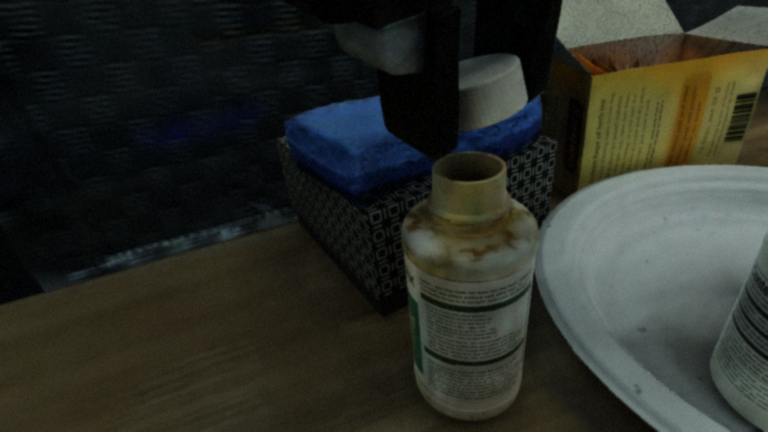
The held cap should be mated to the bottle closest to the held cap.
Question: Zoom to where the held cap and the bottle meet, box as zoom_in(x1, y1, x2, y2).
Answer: zoom_in(380, 60, 550, 230)
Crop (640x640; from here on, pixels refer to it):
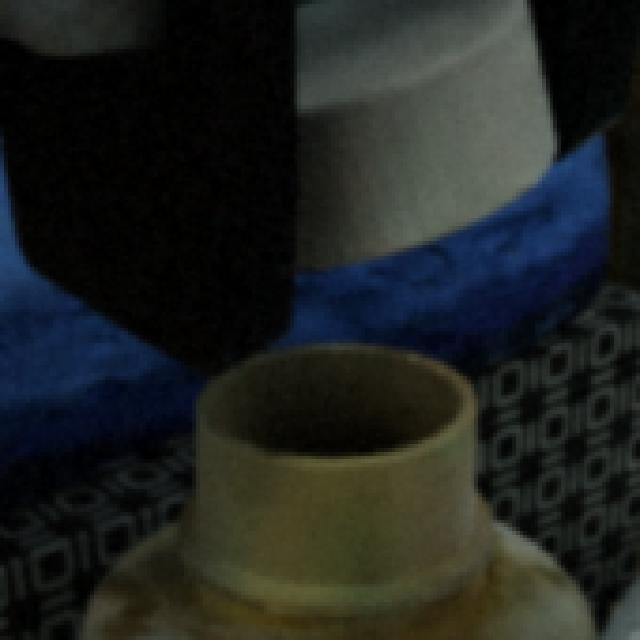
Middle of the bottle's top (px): (334, 398)
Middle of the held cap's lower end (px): (362, 192)
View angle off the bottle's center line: 64 deg
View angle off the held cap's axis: 70 deg
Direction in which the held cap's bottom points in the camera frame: [0.31, 0.82, 0.49]
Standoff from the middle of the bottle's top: 15.9 mm
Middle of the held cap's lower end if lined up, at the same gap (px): (335, 198)
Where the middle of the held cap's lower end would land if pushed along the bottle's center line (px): (359, 392)
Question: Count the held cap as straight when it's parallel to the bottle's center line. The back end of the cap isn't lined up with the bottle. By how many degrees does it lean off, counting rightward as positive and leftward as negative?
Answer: -13°
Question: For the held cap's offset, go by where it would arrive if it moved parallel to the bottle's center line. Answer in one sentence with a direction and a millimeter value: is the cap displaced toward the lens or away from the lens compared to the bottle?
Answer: It is displaced 1.1 mm away from the lens.
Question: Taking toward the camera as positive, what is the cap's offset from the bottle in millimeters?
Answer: -1.1 mm
